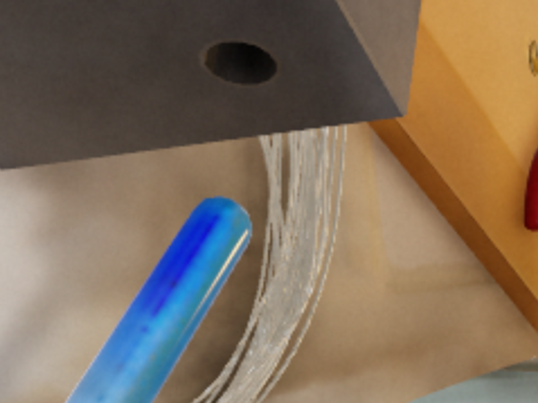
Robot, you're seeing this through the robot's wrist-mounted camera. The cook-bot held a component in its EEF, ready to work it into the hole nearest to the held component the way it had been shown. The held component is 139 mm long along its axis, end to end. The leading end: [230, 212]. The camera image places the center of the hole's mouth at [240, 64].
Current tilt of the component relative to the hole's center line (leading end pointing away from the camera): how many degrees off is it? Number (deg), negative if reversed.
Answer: +16

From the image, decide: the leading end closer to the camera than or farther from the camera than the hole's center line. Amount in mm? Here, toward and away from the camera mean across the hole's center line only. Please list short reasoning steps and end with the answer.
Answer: Leading end at [230, 212], hole at [240, 64]
Gap along the axis ≈ 25.0 mm
Pushed straight in, it lands at [258, 60]
Its miss has a component of 6.1 px closer to the camera
Scale that way ≈ 3.85 px/mm
Offset = 6.1 / 3.85 = 1.6 mm
Answer: Closer, 1.6 mm

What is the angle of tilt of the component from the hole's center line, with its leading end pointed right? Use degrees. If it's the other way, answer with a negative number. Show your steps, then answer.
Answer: Leading end at [230, 212]
20 mm back along its center line: [163, 316]
If it were straight, that would be at [204, 347]
The difference has a component of 45.8 px left
At about 7.59 px/mm, that's 45.8 / 7.59 = 6.0 mm
Its back end leans asin(6.0 / 20) = 17° that way, so its leading end points right
Answer: +17

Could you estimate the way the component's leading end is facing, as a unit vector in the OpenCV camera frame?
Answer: [0.50, -0.73, 0.47]

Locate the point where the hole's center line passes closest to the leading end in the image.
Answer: [210, 213]
